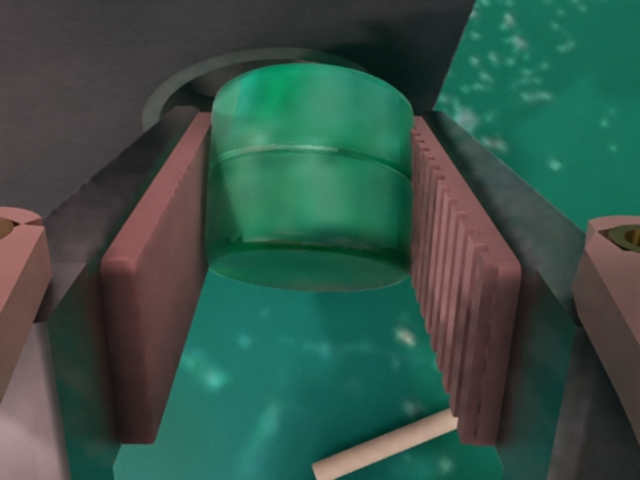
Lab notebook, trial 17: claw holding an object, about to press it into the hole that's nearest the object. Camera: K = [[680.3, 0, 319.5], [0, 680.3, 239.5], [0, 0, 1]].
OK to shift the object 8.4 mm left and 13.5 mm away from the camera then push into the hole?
No. Tilt the object's back end 11.0° right and 4.4° toward the camera, pivoting on its leading end. Then make that move, and slide it straight in.
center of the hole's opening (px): [265, 120]
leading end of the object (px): [313, 109]
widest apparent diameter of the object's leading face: 200 px
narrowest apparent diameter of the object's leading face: 88 px
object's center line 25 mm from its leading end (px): [304, 263]
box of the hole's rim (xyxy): [159, 59, 367, 166]
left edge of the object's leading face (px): [215, 105]
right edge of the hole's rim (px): [367, 106]
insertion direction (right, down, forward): [-0.13, -0.93, 0.34]
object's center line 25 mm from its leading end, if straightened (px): [336, 258]
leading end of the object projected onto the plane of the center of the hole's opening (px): [308, 71]
